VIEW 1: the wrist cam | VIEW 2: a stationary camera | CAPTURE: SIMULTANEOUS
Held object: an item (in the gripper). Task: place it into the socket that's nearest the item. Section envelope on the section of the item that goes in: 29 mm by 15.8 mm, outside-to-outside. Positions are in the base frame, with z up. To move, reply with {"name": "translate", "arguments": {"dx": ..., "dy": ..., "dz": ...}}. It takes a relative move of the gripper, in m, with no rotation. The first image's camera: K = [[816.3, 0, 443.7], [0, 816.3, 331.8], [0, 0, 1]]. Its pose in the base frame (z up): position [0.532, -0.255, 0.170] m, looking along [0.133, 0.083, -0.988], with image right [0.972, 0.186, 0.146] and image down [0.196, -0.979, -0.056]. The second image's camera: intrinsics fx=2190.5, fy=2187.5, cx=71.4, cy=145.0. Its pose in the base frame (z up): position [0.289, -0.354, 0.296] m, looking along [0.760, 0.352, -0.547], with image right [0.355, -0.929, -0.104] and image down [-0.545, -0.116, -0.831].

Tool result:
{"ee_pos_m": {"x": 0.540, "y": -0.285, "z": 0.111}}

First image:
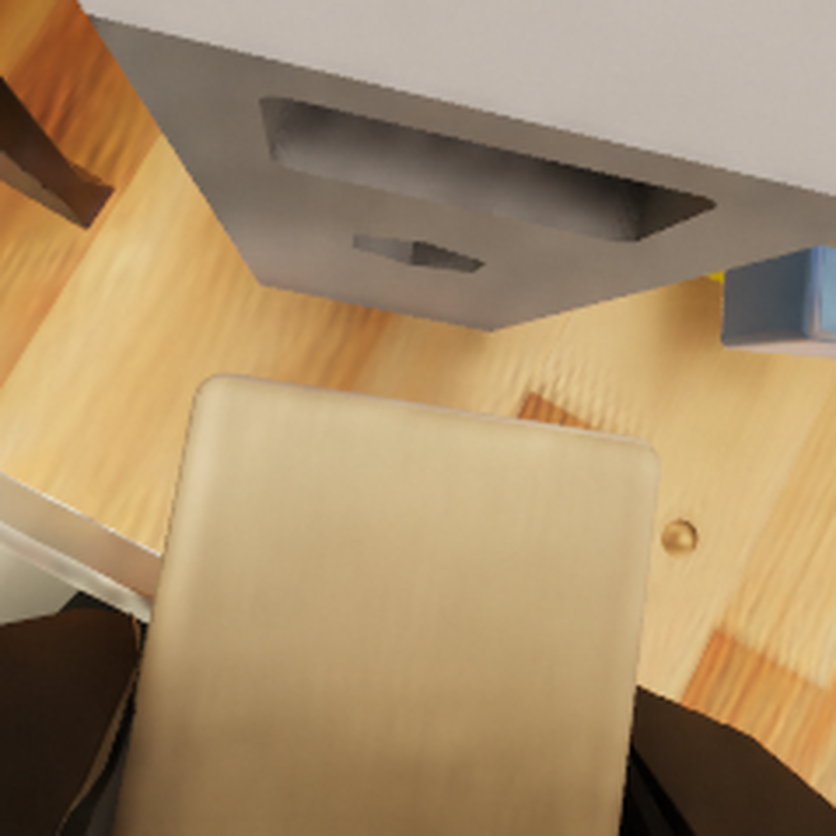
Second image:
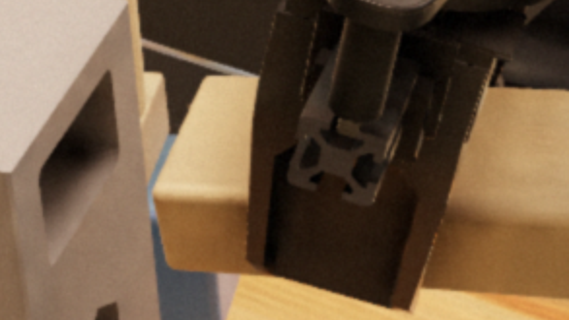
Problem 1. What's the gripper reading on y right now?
-0.285 m
